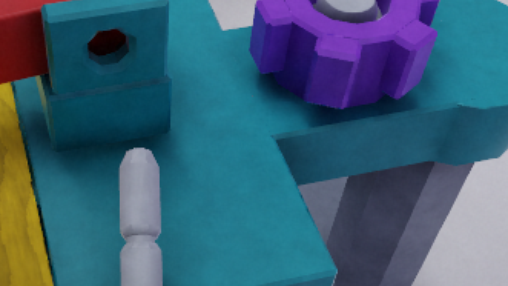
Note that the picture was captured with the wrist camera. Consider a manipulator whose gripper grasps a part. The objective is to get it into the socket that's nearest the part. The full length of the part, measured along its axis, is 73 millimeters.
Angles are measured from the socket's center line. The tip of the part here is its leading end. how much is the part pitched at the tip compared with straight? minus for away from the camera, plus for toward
+18°

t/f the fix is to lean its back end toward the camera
true

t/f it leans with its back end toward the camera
false

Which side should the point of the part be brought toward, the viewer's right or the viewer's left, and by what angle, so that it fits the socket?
The viewer's left, 15°

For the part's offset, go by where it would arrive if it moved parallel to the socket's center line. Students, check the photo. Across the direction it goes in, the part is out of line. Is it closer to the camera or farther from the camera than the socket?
Closer

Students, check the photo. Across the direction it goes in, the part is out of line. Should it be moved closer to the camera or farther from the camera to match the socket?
Farther
